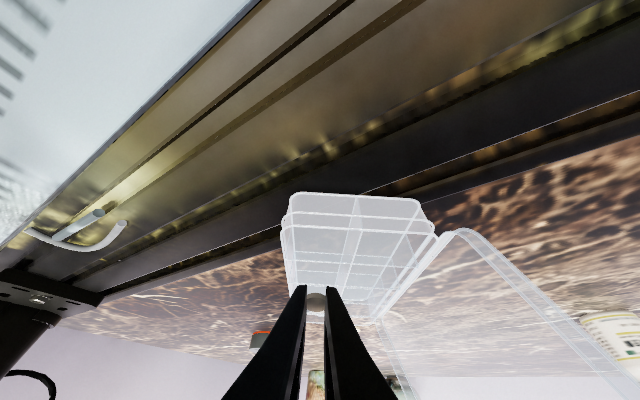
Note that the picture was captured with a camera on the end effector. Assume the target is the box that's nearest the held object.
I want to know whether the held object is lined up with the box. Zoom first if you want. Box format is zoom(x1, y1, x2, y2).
zoom(250, 200, 390, 340)
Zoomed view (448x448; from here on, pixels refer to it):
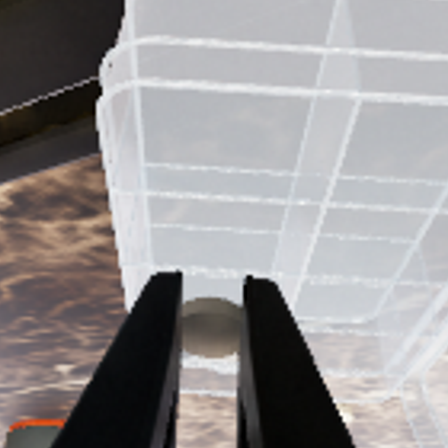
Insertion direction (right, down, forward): [0.04, -0.68, 0.73]
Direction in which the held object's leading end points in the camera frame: [0.05, -0.51, 0.86]
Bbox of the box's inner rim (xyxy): [125, 265, 299, 327]
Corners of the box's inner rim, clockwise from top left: x=125, y=265, x=299, y=276, x=283, y=327, x=132, y=317
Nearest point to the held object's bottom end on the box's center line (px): x=207, y=349
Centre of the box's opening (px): x=210, y=298

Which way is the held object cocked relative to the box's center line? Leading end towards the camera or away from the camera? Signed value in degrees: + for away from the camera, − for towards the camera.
12

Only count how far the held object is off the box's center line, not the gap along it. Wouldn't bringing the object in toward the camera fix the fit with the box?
No

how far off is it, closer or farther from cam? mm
closer, 17 mm
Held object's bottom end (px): x=212, y=313
